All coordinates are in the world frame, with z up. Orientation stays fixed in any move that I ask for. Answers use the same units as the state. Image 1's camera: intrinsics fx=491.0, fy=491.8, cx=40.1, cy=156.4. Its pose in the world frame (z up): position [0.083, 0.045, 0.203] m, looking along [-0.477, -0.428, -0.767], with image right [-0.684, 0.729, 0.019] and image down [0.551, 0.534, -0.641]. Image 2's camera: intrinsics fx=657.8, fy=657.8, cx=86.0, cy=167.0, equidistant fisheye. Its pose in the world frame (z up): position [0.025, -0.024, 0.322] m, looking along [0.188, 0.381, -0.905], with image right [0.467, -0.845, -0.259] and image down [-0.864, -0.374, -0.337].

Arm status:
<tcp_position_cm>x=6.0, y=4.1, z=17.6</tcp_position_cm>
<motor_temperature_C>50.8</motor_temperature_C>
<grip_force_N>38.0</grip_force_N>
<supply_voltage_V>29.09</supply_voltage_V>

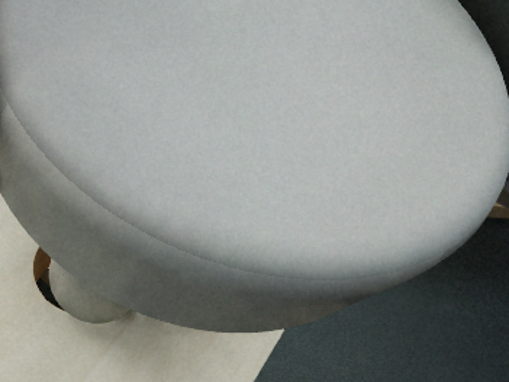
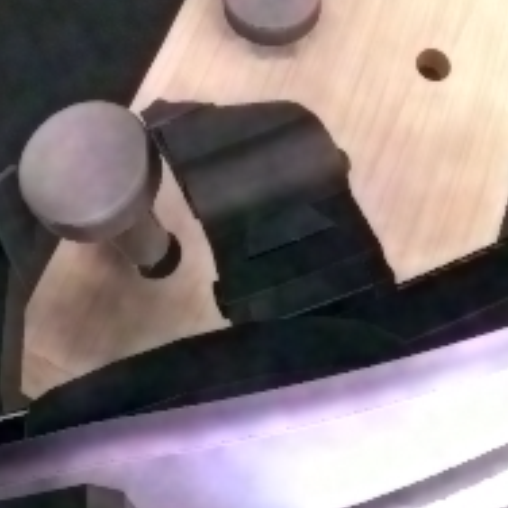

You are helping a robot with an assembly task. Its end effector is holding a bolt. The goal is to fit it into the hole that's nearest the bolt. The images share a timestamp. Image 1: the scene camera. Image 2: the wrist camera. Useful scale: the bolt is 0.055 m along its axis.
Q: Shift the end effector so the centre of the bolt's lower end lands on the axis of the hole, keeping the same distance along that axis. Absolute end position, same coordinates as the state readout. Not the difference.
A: x=5.9, y=3.8, z=17.6

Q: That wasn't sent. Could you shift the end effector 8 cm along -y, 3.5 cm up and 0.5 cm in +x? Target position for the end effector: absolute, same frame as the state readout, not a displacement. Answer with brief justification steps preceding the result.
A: Now at x=6.0, y=4.1, z=17.6
Move by x=0.5, y=-8.0, z=3.5
x: 6.0 + 0.5 = 6.5
y: 4.1 - 8.0 = -3.9
z: 17.6 + 3.5 = 21.1
Answer: x=6.5, y=-3.9, z=21.1
